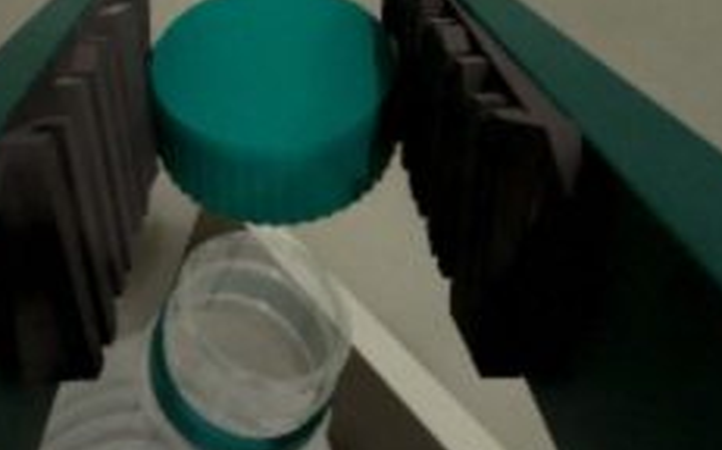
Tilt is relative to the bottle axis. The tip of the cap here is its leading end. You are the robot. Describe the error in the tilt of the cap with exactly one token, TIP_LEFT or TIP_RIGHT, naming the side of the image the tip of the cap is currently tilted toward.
TIP_RIGHT

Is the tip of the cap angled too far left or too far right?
Too far right

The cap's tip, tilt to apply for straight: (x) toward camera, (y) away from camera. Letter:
x

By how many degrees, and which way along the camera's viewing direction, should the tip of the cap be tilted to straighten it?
20° toward the camera

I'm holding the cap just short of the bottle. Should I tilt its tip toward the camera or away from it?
Toward the camera.

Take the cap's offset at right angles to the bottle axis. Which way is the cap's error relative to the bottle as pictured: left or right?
Left
